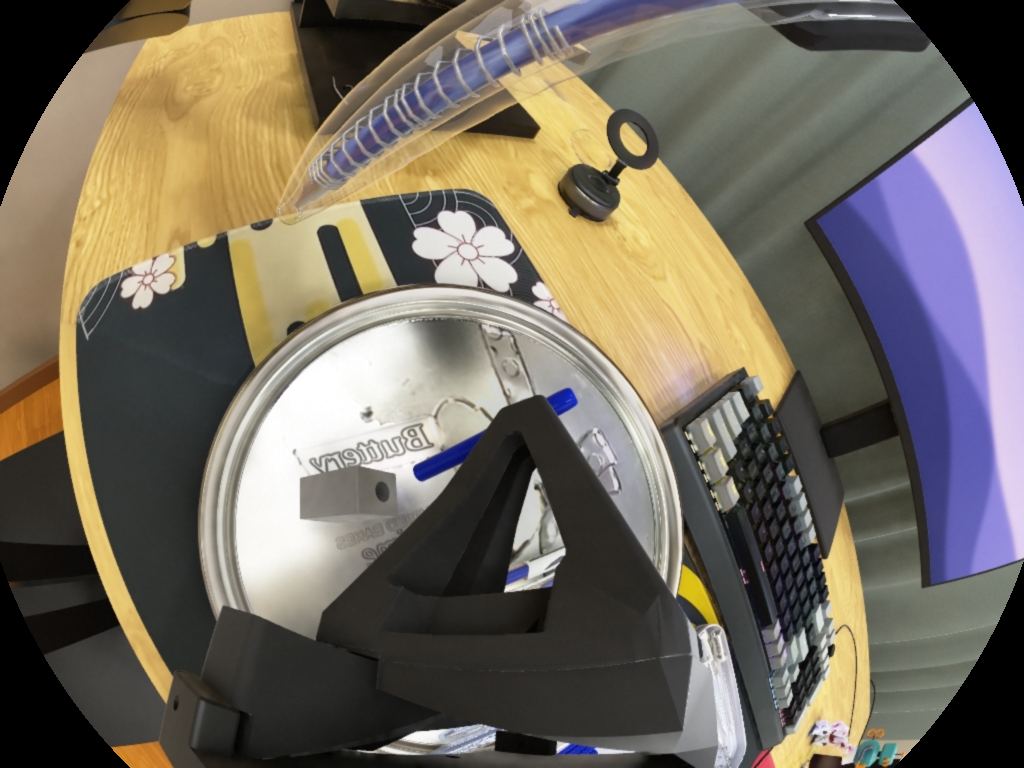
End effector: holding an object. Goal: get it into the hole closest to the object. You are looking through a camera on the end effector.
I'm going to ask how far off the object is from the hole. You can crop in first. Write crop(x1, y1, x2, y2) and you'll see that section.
crop(330, 410, 490, 570)
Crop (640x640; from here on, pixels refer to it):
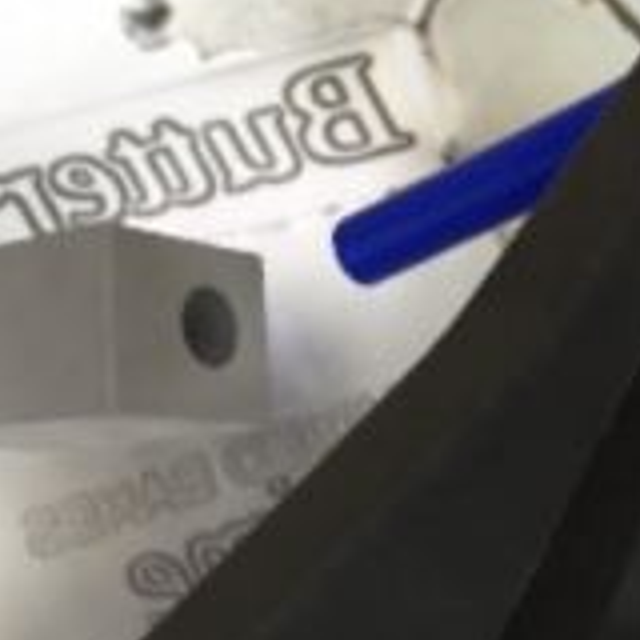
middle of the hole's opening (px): (210, 326)
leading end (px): (354, 254)
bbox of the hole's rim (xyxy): [181, 285, 238, 368]
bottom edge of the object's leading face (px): (368, 289)
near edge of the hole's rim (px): (182, 332)
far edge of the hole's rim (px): (236, 321)
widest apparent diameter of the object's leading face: 76 px
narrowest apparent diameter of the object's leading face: 38 px
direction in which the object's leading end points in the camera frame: [-0.86, 0.46, 0.20]
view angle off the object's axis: 60°
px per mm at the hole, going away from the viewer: 7.7
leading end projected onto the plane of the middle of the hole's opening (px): (224, 280)
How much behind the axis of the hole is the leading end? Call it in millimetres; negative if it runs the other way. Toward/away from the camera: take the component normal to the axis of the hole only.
+3
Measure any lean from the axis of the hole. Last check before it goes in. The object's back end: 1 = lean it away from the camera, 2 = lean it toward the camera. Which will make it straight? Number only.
2
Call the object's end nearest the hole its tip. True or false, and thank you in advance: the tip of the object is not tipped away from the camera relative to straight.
True
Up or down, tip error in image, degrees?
Down 12°
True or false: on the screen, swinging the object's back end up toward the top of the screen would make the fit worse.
True
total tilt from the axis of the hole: 13°
